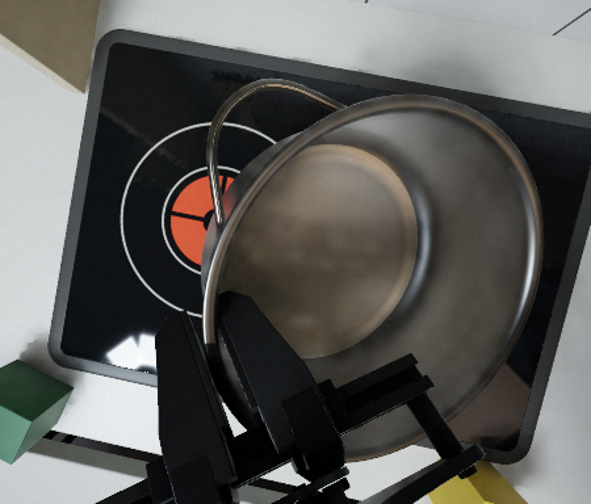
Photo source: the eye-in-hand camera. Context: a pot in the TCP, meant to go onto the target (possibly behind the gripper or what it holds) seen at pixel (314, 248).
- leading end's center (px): (321, 258)
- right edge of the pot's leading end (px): (413, 249)
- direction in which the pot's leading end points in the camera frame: [-0.28, -0.26, 0.93]
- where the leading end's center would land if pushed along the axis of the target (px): (313, 253)
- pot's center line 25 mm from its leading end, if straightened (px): (330, 263)
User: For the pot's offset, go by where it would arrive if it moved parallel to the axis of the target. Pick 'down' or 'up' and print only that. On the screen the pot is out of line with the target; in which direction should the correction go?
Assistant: up
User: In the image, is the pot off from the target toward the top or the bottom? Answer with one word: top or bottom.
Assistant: bottom
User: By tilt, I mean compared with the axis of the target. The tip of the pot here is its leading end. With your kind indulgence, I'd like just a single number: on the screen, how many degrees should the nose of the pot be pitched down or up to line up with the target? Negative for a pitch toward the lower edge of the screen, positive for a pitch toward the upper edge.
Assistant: -11.5°
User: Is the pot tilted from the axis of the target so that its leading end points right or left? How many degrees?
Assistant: left, 19.0°
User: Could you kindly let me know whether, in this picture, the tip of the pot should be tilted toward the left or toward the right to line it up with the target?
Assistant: The tip should be tilted toward the right.
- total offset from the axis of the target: 3 mm
